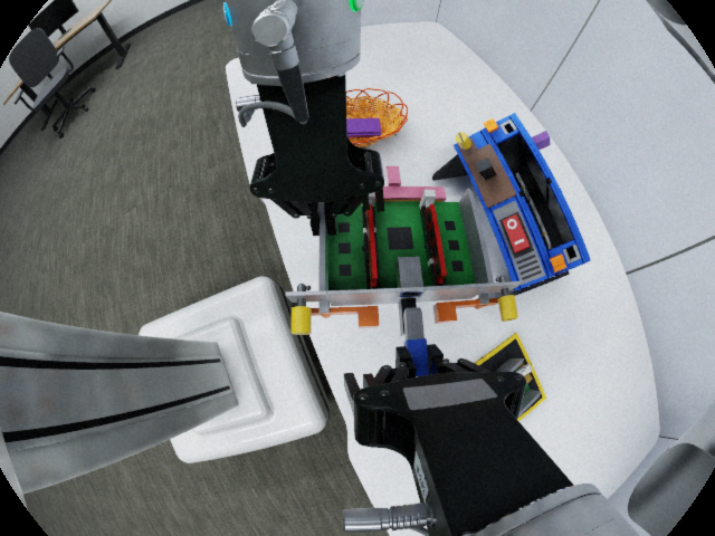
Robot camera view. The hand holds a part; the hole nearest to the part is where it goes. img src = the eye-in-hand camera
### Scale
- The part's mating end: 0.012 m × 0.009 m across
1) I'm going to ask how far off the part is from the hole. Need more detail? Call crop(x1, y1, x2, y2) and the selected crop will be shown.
crop(360, 280, 480, 400)
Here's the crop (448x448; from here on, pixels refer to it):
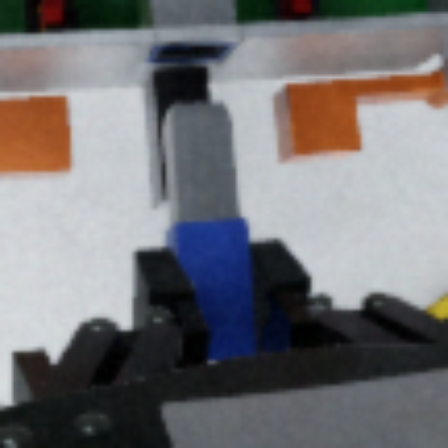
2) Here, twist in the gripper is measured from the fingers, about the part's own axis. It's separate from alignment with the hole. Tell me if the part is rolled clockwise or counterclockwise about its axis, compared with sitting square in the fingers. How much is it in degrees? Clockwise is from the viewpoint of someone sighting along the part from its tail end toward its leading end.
Can't tell exactly from this view: probably between 29 degrees clockwise and 4 degrees counterclockwise. A closer look or another angle would help.
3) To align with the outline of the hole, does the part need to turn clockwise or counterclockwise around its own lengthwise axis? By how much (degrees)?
Hard to tell from this view: somewhere between 14 degrees clockwise and 18 degrees counterclockwise. I'd look again from closer, or from another side.
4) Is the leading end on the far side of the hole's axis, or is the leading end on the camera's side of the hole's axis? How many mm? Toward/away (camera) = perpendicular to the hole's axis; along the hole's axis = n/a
Hard to tell from this view: somewhere between 13.0 mm to the camera's side and 1.0 mm to the far side. A closer look or another angle would help.
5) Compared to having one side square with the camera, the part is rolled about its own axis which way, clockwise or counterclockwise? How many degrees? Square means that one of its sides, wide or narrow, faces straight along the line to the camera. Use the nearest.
Can't tell exactly from this view: somewhere between 20 degrees clockwise and 13 degrees counterclockwise. A closer look or another angle would help.
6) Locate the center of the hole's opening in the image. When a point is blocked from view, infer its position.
(190, 53)
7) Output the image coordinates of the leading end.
(195, 106)
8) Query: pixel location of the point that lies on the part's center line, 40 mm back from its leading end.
(211, 313)
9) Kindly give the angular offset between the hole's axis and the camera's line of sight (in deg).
76 degrees
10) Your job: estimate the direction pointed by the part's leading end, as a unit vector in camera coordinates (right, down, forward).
[-0.04, -0.93, 0.37]
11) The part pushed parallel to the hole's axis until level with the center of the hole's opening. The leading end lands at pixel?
(189, 48)
